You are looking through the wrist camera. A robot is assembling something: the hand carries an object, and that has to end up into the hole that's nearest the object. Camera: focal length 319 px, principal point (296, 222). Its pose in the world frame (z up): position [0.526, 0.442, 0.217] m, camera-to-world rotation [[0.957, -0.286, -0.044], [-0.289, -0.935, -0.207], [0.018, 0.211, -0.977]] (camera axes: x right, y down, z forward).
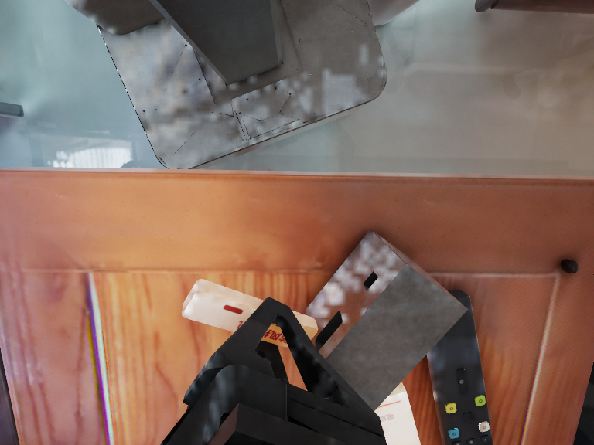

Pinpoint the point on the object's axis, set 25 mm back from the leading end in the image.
(272, 323)
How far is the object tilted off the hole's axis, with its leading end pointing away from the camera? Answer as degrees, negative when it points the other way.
13
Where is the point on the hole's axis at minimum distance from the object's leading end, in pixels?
(320, 325)
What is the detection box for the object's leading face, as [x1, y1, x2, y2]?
[299, 320, 319, 349]
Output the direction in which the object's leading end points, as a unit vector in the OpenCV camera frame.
[0.83, 0.40, 0.39]
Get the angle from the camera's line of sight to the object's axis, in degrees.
58
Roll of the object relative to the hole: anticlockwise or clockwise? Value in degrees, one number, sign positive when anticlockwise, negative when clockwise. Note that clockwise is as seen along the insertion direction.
-9
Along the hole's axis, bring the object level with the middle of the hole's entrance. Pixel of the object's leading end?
(316, 340)
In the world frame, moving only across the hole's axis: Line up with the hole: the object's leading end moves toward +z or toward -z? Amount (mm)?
4 mm +z
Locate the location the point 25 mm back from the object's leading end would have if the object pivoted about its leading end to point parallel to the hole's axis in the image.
(274, 312)
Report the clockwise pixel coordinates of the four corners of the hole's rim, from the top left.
(339, 309), (343, 321), (316, 353), (314, 339)
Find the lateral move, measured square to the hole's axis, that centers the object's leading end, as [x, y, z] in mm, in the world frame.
[8.2, 6.1, 3.6]
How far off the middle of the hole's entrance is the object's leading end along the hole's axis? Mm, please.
6 mm
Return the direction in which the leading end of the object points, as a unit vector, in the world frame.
[0.66, -0.70, -0.29]
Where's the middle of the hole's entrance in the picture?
(328, 330)
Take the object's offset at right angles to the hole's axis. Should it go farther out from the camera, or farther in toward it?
Farther in toward the camera, 7 mm.
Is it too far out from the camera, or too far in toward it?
Too far out from the camera, 7 mm.
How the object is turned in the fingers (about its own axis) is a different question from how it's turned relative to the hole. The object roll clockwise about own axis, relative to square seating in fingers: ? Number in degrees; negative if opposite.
0
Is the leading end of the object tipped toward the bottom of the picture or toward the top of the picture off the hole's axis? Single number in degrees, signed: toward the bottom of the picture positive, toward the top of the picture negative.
-13
